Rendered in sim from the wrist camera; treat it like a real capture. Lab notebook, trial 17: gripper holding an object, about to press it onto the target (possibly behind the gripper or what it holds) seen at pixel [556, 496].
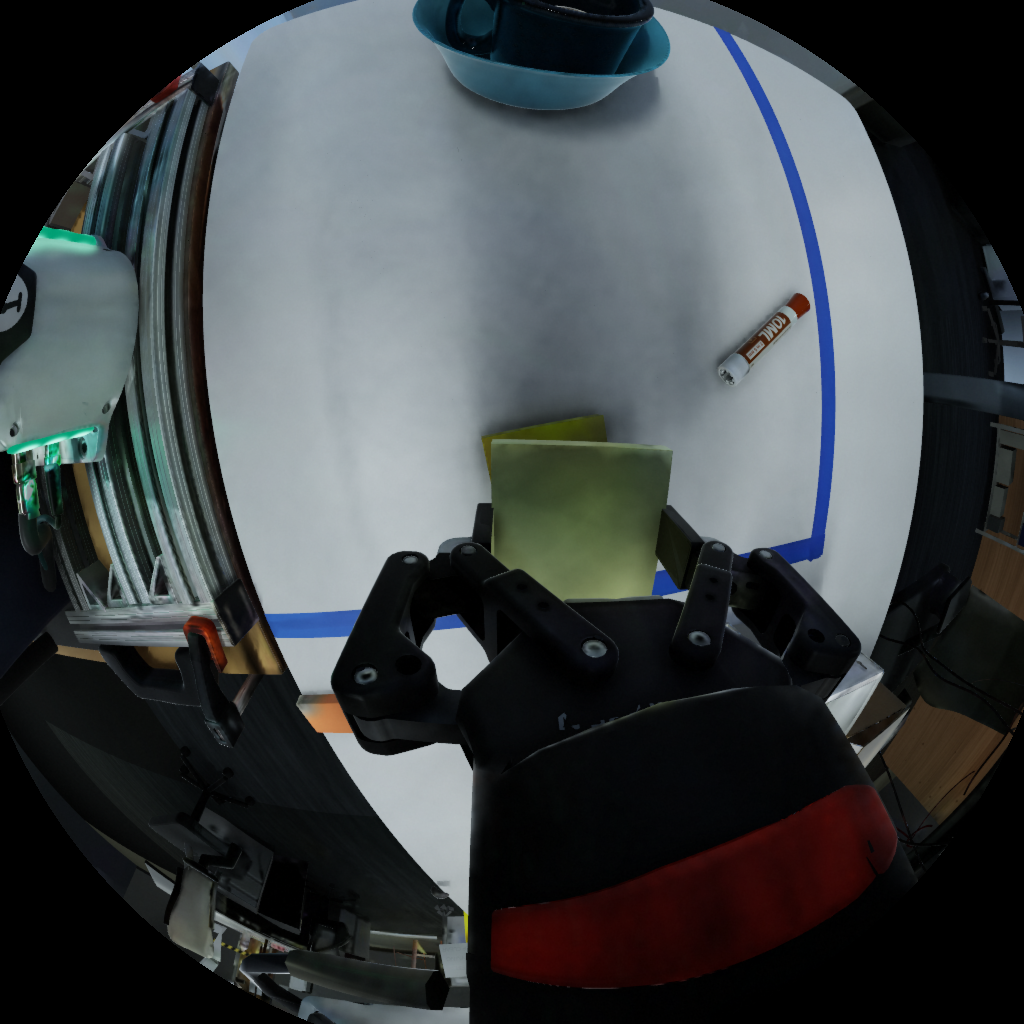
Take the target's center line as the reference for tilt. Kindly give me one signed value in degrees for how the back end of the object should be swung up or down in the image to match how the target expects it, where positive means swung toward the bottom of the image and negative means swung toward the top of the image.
-3°

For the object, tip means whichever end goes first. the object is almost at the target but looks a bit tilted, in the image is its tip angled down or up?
its tip is angled up.

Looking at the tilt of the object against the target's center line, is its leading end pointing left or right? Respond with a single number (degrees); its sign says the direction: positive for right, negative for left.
5

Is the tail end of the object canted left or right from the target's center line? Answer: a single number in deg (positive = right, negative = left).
-5

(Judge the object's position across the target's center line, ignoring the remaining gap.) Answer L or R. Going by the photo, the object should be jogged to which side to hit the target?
R

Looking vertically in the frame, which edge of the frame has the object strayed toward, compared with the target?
The top edge

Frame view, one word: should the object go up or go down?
down

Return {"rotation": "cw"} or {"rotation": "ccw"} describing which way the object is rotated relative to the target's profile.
{"rotation": "cw"}

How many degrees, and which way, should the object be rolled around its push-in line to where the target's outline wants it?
12° counterclockwise.
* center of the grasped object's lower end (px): [577, 524]
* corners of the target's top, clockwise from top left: [480, 437], [604, 414], [620, 548], [510, 574]
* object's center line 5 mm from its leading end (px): [579, 528]
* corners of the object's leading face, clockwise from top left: [492, 439], [666, 445], [644, 593], [492, 595]
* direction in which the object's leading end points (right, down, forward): [-0.01, -0.34, 0.94]
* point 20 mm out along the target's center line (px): [563, 505]
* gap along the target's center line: 67.0 mm
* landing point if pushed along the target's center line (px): [549, 490]
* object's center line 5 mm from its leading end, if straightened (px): [580, 528]
